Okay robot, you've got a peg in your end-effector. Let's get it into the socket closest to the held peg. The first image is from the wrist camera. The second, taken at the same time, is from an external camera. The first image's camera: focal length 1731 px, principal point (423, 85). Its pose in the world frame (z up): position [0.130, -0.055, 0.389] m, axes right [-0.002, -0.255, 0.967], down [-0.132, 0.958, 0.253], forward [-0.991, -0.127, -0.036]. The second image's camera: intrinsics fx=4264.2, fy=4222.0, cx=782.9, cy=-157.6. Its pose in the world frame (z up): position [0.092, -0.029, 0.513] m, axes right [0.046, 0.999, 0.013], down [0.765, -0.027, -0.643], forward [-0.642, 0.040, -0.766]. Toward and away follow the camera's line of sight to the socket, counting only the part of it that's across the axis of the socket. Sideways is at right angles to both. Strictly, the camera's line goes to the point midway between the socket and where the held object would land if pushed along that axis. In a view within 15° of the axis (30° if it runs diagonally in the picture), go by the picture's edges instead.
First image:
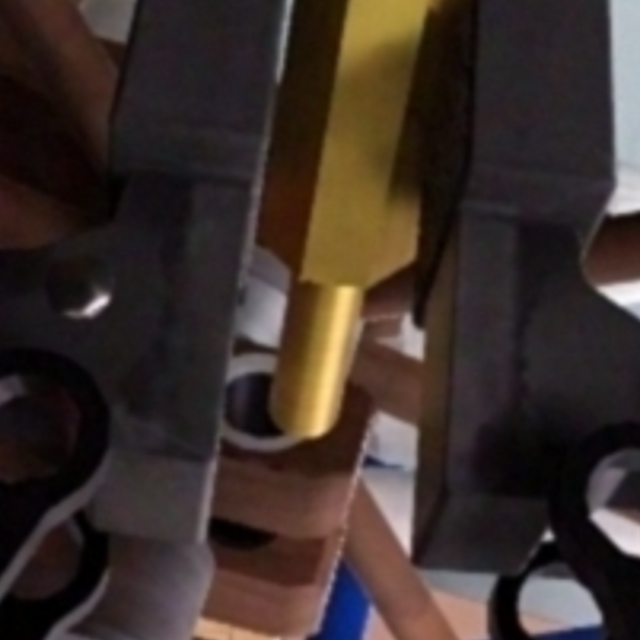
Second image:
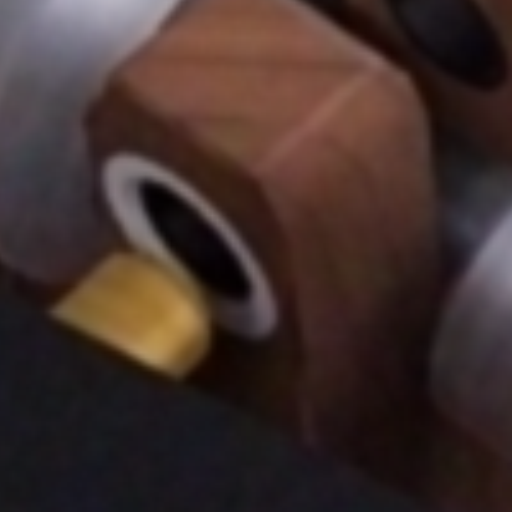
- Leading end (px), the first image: (302, 416)
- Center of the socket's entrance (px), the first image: (261, 402)
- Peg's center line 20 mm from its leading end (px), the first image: (337, 228)
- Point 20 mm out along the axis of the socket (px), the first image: (286, 213)
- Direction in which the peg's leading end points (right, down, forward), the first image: [-0.16, 0.73, 0.67]
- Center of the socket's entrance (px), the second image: (191, 245)
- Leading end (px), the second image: (175, 289)
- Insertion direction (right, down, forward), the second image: [0.64, -0.60, 0.48]
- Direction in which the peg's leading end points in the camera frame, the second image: [0.62, -0.60, 0.51]
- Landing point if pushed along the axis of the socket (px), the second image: (235, 234)
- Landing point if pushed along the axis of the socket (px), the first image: (297, 443)
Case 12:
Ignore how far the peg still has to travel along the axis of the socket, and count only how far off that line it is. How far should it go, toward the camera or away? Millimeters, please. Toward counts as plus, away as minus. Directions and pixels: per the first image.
-3.3 mm
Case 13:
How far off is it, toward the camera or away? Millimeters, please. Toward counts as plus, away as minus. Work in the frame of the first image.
+3.3 mm
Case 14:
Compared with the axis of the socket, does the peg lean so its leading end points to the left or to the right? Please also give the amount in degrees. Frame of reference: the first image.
Left, 1 deg
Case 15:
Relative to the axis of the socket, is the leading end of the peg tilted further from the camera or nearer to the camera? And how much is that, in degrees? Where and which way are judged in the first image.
Further, 2 deg
